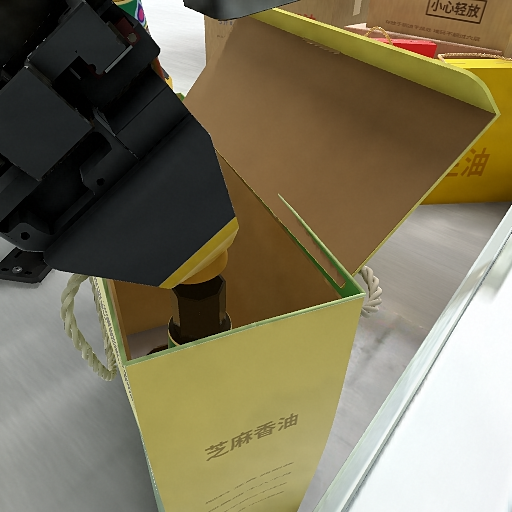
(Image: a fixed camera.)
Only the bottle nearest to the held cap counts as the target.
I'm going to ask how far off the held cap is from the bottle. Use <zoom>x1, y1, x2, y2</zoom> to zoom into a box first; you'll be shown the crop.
<zoom>160, 240, 260, 340</zoom>
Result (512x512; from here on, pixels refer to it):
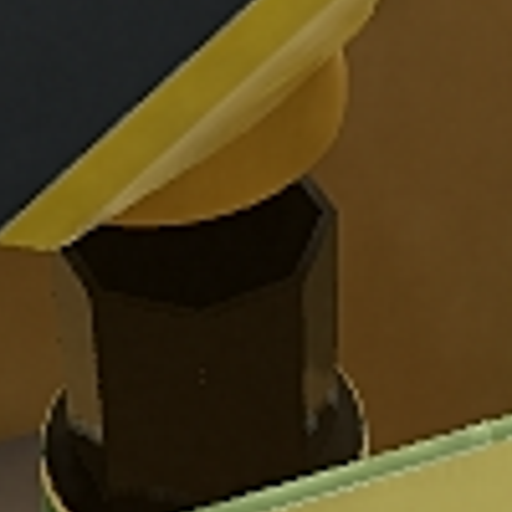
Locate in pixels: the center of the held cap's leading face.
[166, 105]
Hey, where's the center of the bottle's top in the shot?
[194, 219]
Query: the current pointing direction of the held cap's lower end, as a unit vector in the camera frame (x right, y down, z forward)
[0.01, 0.78, 0.62]
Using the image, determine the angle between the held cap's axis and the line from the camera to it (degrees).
51 degrees
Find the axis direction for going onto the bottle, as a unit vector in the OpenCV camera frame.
[-0.05, 0.79, 0.62]
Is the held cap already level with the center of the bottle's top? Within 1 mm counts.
no
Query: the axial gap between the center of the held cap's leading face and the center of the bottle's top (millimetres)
15 mm
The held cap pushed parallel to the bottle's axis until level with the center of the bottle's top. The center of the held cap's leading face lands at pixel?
[173, 223]
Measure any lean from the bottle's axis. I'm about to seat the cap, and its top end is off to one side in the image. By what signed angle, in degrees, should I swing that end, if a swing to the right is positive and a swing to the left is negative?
3°
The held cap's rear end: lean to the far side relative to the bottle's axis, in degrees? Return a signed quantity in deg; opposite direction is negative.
0
